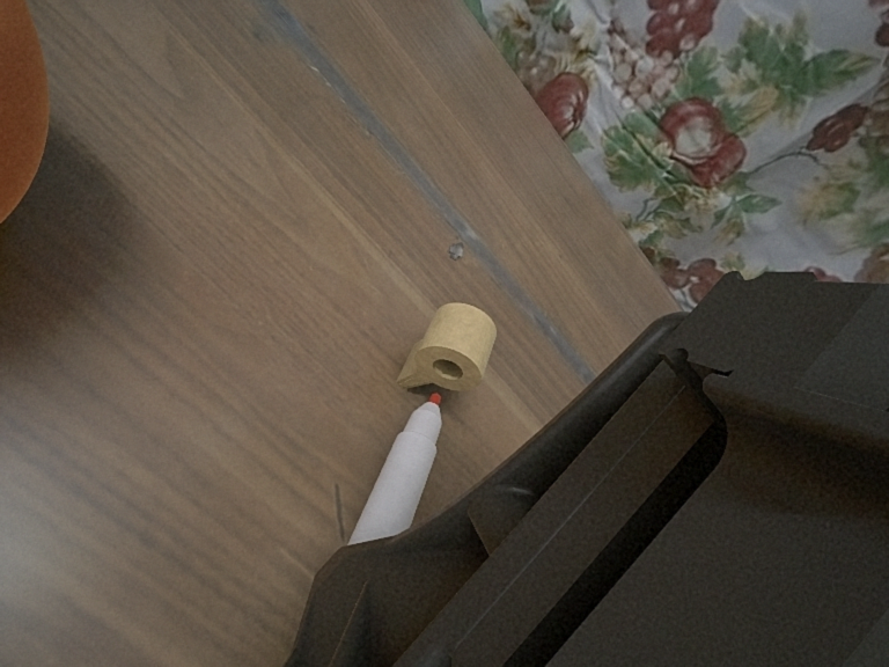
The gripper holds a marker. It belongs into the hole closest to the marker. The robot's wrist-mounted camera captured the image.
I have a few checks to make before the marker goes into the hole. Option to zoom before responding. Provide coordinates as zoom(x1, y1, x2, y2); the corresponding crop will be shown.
zoom(320, 310, 540, 530)
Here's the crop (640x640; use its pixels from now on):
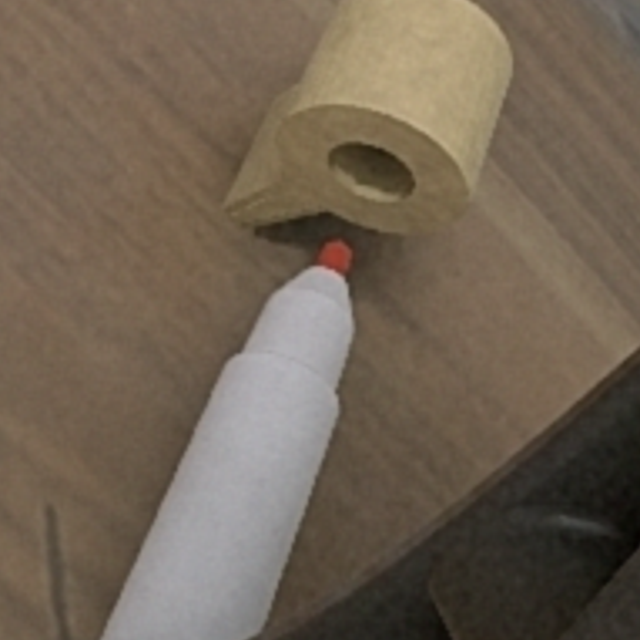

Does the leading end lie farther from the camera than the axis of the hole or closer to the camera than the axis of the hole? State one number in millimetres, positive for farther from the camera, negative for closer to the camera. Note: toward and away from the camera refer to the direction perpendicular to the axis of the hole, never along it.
2.2

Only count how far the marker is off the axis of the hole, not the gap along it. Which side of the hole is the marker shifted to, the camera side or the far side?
The far side, 2.2 mm.

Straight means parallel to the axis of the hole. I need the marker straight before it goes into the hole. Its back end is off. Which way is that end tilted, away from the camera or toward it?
Toward the camera.

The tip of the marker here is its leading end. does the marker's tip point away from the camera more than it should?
yes
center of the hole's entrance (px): [370, 172]
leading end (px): [341, 242]
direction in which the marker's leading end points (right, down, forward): [0.28, -0.62, 0.73]
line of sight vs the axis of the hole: 56.3°
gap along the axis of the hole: 12.1 mm
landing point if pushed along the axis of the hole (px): [366, 179]
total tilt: 9.0°
